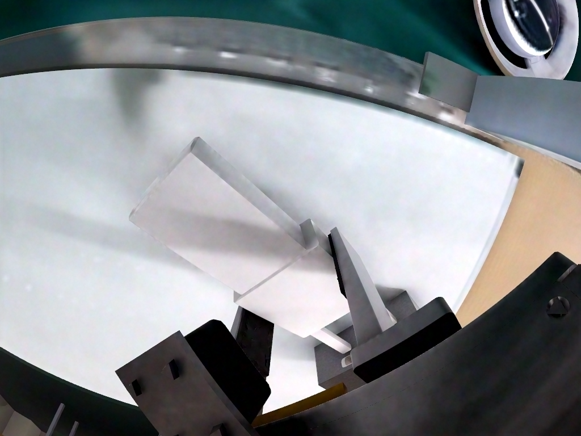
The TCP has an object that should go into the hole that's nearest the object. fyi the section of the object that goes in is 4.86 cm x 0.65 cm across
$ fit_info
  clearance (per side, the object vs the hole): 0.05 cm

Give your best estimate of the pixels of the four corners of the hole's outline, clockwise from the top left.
[344, 358], [401, 324], [404, 332], [345, 366]
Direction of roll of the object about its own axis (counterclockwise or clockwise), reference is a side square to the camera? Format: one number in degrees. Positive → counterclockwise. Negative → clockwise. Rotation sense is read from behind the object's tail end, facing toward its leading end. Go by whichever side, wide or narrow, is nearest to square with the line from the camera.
-28
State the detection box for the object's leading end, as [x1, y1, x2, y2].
[340, 315, 397, 354]
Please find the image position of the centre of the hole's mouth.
[373, 346]
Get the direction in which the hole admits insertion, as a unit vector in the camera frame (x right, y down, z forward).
[0.65, 0.68, 0.33]
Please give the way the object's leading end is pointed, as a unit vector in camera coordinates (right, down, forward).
[0.63, 0.59, 0.50]
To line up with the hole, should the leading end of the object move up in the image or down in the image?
Down
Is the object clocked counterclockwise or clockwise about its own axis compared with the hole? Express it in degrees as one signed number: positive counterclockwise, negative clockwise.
0
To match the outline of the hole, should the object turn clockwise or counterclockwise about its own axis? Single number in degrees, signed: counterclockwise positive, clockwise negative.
0
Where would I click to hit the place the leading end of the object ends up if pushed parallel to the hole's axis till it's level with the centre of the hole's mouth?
[369, 337]
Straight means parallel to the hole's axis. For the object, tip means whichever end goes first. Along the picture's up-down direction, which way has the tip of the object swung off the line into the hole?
Upward
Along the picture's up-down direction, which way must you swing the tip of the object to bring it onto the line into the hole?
Downward
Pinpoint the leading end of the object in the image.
[368, 336]
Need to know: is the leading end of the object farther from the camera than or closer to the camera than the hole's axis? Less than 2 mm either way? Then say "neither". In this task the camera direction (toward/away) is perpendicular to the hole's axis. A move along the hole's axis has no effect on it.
Farther
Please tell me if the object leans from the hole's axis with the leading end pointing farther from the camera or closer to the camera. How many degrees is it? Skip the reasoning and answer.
Farther, 10 deg
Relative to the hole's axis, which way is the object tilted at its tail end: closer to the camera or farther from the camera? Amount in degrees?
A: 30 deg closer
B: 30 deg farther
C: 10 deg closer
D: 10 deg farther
C
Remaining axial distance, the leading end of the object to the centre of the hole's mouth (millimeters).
1.4 mm
